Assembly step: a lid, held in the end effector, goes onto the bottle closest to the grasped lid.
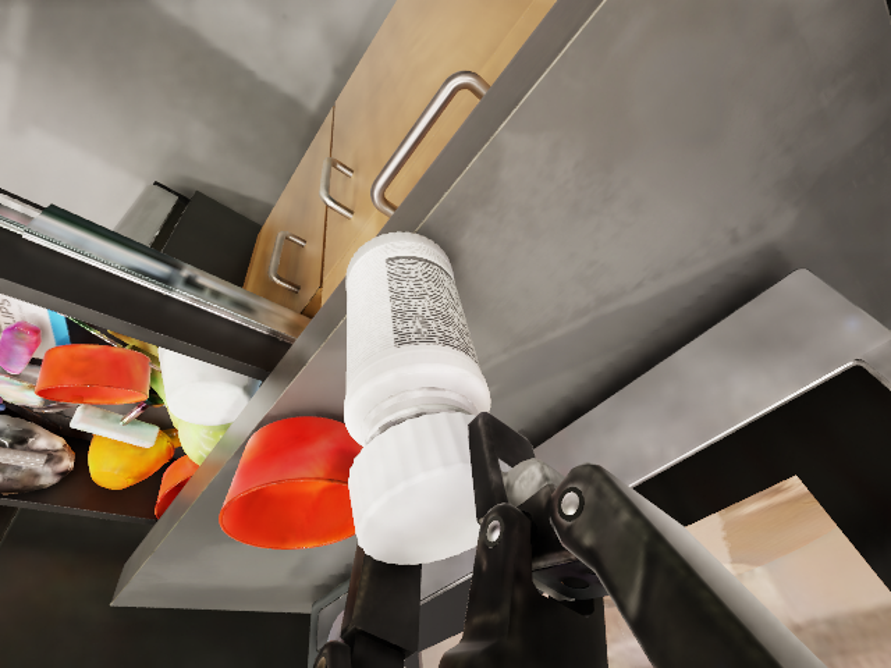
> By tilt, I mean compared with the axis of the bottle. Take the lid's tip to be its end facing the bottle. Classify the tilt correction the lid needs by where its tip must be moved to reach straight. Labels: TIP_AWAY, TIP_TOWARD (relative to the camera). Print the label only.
TIP_TOWARD

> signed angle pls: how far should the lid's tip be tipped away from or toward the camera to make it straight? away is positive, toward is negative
-5°

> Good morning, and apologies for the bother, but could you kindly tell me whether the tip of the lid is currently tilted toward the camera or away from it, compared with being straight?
Away

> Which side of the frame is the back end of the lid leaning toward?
Right
